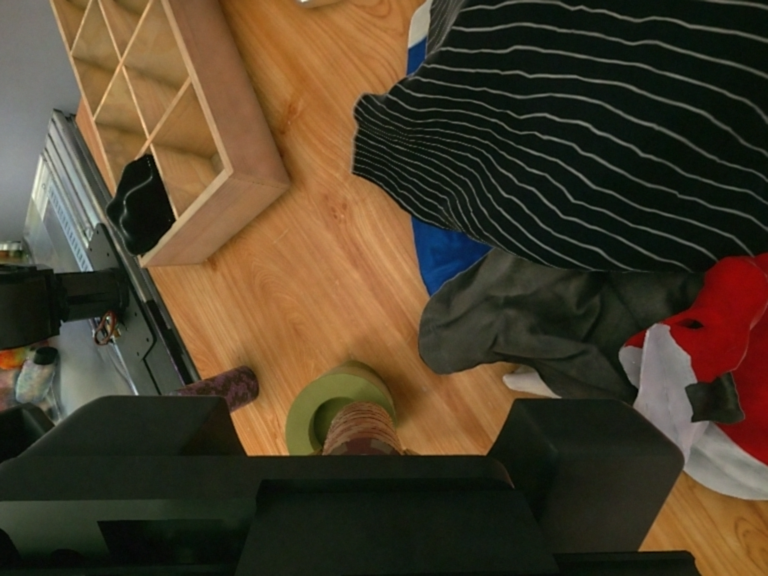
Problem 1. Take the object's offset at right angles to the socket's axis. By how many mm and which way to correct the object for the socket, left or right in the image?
13.4 mm left

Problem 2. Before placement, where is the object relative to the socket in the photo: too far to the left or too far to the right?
It's too far to the right.

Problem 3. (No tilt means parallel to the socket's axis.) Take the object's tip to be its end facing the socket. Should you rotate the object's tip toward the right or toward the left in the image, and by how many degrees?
Toward the right, 4°

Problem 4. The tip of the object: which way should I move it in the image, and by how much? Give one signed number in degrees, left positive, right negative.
-4°

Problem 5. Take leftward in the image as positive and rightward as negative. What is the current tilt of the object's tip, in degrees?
4°

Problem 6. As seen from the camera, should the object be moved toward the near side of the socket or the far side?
far

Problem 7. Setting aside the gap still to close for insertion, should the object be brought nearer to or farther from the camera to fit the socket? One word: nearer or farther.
farther

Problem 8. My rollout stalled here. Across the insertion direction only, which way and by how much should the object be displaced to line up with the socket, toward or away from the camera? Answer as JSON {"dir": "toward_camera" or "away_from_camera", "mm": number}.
{"dir": "away_from_camera", "mm": 4.6}

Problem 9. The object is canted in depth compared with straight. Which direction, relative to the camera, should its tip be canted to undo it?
Toward the camera

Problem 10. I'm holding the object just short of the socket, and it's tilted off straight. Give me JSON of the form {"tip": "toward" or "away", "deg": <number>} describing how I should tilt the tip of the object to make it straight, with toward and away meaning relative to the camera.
{"tip": "toward", "deg": 2}
